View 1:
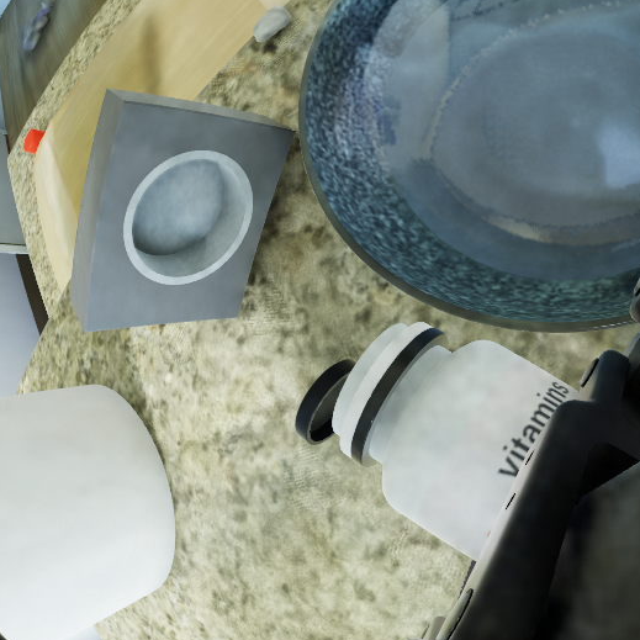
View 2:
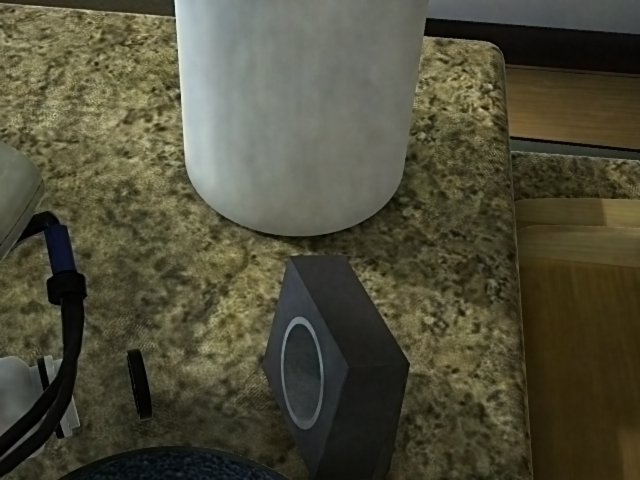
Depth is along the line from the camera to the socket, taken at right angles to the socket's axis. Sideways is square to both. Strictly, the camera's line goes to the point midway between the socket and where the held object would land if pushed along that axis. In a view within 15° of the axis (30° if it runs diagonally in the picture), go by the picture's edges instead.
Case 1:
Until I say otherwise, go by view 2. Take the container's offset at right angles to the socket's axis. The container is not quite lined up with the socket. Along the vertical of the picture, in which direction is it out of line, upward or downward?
Downward
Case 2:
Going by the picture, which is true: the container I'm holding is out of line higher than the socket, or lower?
lower
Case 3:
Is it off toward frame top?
No
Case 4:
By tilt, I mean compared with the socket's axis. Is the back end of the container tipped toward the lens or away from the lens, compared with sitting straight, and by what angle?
Away from the lens, 12°
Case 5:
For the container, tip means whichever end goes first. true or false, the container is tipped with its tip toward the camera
true
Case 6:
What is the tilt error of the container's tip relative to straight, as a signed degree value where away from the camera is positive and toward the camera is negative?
-12°
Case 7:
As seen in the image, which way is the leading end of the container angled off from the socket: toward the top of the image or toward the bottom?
top
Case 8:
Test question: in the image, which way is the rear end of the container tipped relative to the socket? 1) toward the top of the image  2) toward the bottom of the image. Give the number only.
2
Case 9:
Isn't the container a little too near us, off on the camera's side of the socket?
Yes
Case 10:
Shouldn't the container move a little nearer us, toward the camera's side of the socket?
No
